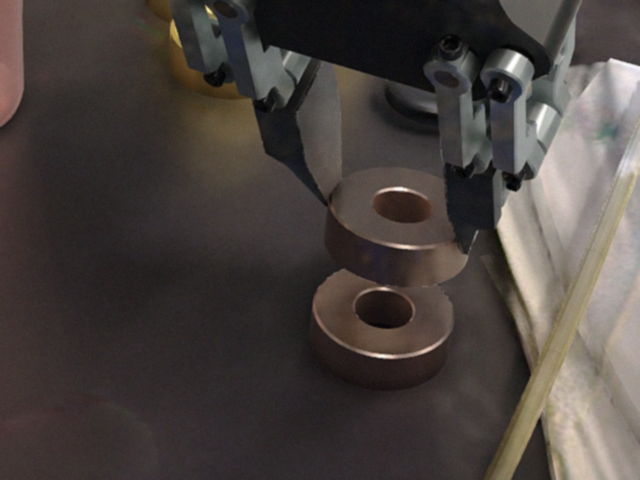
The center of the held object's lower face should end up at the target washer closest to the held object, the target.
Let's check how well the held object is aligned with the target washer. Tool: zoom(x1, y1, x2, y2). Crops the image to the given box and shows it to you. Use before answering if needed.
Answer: zoom(250, 150, 550, 450)
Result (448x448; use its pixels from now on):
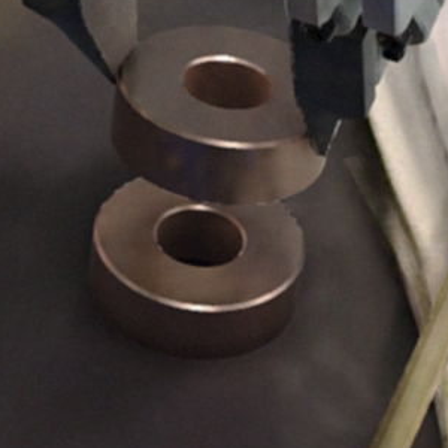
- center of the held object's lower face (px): (217, 144)
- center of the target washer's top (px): (200, 235)
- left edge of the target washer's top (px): (94, 219)
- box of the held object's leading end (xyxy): [109, 84, 324, 207]
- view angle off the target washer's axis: 49.1°
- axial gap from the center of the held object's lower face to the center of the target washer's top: 19.8 mm
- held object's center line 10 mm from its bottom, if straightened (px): (224, 101)

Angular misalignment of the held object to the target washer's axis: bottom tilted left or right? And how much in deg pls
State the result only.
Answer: left, 0.7°

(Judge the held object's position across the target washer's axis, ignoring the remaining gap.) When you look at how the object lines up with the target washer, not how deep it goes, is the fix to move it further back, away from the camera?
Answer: No

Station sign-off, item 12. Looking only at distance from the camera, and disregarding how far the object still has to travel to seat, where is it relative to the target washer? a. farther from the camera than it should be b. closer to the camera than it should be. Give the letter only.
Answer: a

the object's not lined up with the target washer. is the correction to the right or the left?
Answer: to the left

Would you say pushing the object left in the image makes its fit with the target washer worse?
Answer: No

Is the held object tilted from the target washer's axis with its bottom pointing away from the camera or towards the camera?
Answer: towards
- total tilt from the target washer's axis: 5.4°
